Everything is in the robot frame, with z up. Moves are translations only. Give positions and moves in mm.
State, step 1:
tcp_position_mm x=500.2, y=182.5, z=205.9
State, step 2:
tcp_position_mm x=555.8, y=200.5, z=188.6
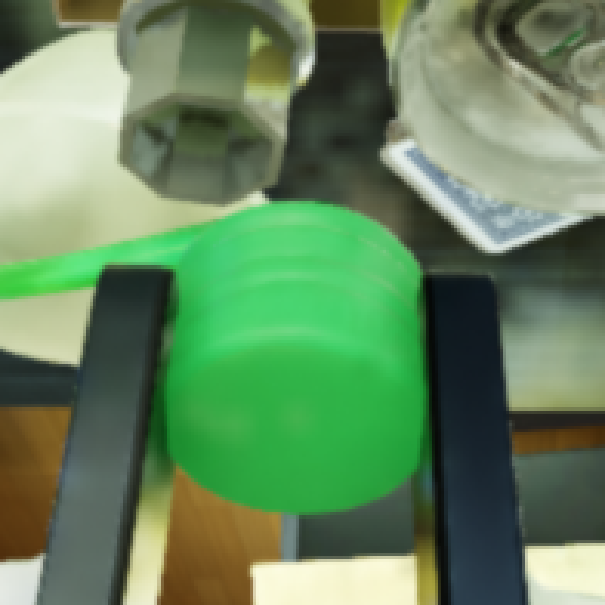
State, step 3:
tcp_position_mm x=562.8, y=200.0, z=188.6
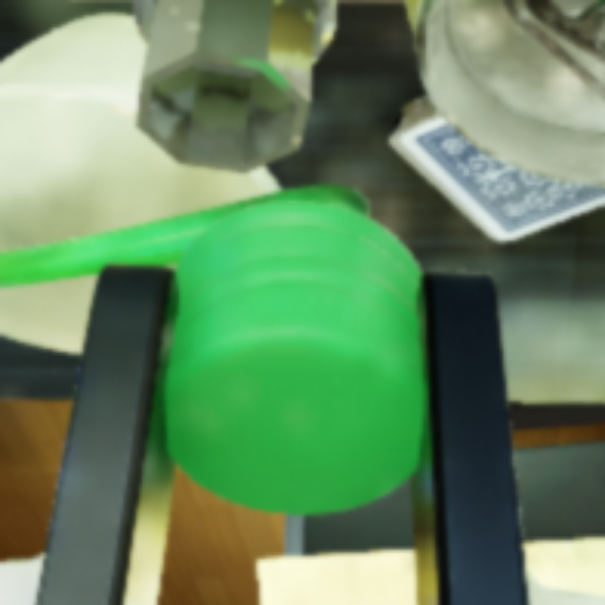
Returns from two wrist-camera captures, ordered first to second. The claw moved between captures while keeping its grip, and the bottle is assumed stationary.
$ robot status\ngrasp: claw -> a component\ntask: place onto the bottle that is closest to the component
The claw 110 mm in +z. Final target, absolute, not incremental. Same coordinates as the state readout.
x=562.8, y=200.0, z=298.6
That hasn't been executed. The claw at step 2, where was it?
x=555.8, y=200.5, z=188.6
